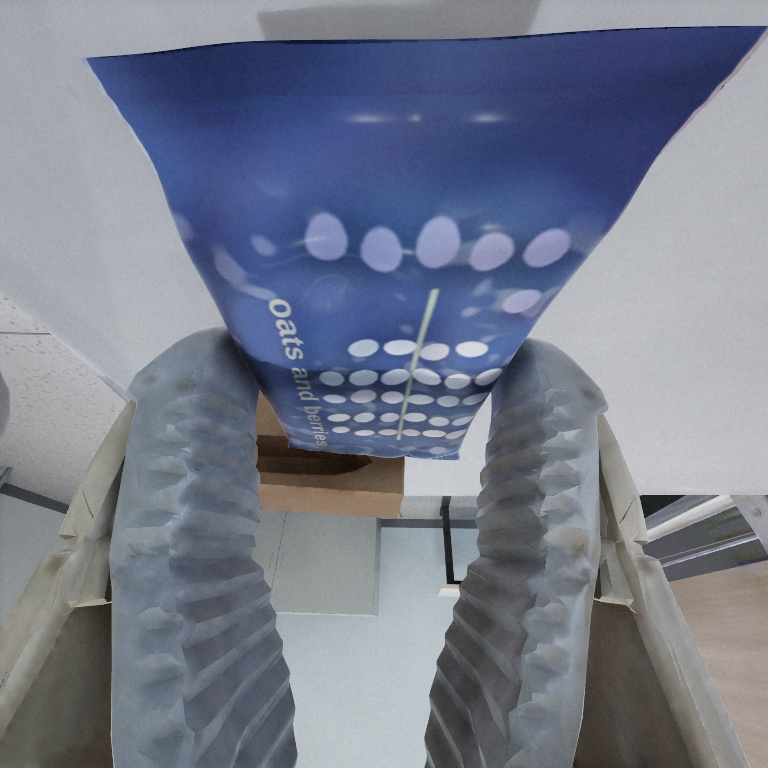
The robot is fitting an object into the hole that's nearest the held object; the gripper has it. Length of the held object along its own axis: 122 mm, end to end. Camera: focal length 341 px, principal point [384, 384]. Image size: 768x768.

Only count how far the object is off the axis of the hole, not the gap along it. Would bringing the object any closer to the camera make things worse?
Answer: Yes
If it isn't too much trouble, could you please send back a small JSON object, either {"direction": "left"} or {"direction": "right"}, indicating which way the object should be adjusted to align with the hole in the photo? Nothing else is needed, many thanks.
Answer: {"direction": "left"}
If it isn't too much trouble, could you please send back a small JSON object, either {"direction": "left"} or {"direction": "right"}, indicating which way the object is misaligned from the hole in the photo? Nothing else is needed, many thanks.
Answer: {"direction": "right"}
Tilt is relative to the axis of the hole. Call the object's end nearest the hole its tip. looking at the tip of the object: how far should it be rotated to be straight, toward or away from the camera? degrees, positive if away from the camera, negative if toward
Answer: -5°
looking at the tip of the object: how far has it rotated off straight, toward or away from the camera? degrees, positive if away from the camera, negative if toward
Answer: +5°
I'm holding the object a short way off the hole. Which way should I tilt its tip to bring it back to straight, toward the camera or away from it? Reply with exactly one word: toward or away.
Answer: toward
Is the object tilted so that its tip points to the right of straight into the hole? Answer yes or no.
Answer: yes
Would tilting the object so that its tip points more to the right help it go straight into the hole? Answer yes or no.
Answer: no
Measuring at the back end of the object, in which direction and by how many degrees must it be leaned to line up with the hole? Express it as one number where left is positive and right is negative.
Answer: -2°
